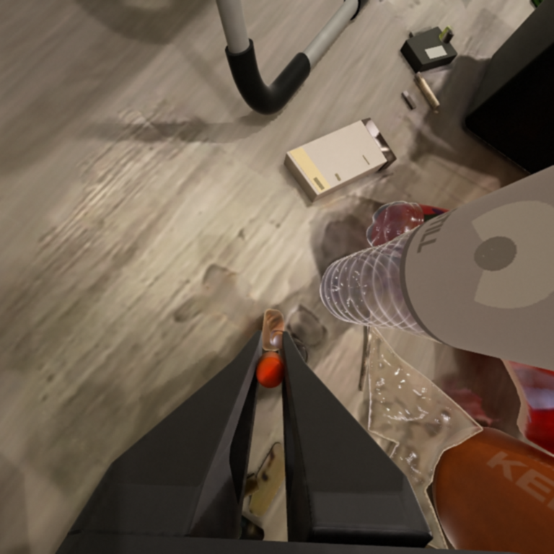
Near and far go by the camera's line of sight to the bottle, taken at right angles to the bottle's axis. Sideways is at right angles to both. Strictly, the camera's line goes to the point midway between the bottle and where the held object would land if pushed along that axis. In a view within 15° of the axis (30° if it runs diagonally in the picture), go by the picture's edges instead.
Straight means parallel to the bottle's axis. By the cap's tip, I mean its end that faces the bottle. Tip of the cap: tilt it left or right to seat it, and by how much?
Left by 4°

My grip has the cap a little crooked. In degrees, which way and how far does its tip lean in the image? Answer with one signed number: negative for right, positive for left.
-4°

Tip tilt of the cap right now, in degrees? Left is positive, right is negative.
-4°

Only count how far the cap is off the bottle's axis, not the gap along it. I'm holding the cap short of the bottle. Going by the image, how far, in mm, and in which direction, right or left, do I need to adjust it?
10.4 mm, right

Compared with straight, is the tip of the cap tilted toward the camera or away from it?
The tip is tilted 8° away from the camera.
